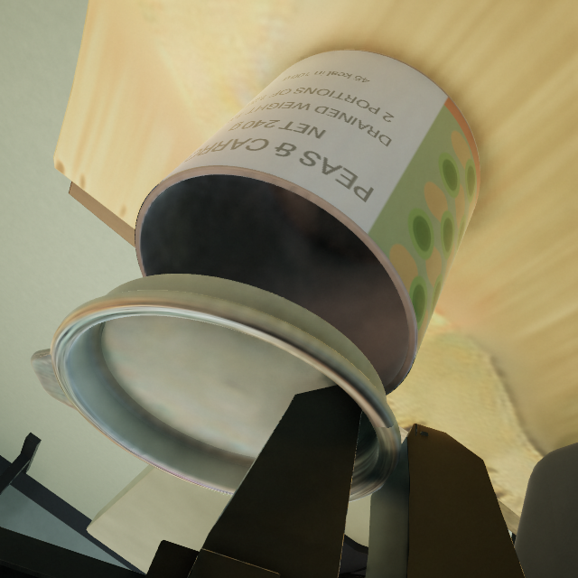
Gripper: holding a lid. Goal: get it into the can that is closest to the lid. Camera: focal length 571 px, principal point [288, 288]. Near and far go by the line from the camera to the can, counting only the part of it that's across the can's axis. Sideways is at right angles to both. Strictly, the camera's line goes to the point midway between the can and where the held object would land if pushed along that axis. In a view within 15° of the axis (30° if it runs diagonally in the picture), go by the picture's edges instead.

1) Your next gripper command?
Tilt the lid's back end 10.8° to the left, pivoting on its leading end. Shift the lid 3.6 mm to the left and 5.0 mm nearer to the camera. Then push it straight in.
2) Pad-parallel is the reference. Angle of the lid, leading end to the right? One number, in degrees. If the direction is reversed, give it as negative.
-0.2
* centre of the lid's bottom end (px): [234, 382]
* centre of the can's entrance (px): [264, 305]
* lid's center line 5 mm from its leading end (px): [226, 404]
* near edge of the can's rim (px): [326, 210]
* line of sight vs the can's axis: 52.3°
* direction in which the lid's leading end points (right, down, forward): [0.25, -0.71, 0.66]
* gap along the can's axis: 15.6 mm
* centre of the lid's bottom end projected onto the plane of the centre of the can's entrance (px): [270, 327]
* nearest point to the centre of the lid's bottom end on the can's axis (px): [226, 360]
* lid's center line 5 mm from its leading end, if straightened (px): [221, 402]
